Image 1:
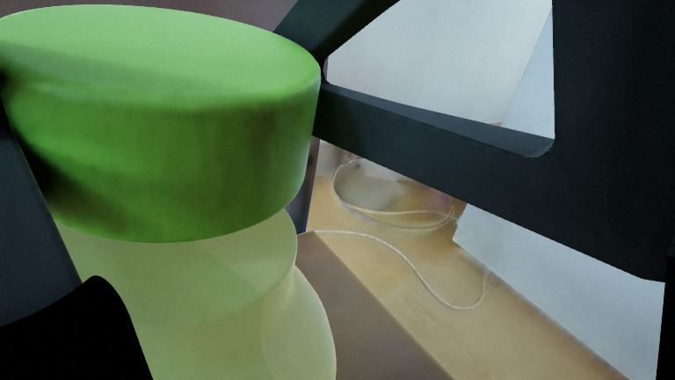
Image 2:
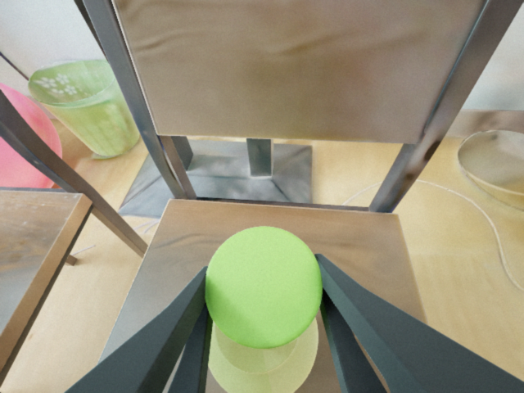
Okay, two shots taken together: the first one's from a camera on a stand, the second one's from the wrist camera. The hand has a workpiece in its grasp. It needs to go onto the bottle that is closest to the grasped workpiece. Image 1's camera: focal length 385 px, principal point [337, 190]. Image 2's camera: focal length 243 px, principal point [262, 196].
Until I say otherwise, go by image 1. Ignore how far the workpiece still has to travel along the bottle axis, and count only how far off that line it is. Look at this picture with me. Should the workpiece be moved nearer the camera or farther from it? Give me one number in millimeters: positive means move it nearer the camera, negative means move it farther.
+12.3 mm

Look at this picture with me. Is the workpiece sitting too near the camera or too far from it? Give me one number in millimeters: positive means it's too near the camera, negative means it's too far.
-12.3 mm

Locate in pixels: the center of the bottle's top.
[180, 229]

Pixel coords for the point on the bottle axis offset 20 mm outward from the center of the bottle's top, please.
[176, 124]

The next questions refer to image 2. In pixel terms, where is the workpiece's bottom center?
[265, 290]

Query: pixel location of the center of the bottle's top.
[256, 319]

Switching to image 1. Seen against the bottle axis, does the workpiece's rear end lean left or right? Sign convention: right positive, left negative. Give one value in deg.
-0.2

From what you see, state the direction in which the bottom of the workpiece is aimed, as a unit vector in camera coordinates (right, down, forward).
[-0.19, 0.82, 0.54]

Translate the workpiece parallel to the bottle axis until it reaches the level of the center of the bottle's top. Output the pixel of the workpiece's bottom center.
[180, 191]

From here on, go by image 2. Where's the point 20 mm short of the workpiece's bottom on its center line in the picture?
[262, 280]

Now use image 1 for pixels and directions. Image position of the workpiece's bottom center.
[178, 159]

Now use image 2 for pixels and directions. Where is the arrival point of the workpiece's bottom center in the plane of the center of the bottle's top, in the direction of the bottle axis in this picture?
[265, 294]

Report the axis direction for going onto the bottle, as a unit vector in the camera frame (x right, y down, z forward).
[0.05, 0.57, 0.82]

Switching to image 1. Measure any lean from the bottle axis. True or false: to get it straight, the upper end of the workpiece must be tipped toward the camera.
False

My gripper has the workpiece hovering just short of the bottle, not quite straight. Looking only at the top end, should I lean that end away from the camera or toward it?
Away from the camera.

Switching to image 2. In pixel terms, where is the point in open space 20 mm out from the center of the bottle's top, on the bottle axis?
[253, 312]

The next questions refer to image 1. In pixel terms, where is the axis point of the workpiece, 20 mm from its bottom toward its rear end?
[174, 53]

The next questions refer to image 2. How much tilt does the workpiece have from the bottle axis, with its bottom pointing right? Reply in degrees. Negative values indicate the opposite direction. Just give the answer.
+0.9

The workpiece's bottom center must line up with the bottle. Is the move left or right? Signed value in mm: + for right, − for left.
-4.5

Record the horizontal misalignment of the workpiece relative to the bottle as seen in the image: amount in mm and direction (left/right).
4.5 mm right

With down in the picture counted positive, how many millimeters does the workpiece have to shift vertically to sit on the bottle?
11.4 mm

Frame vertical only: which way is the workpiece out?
Toward the top
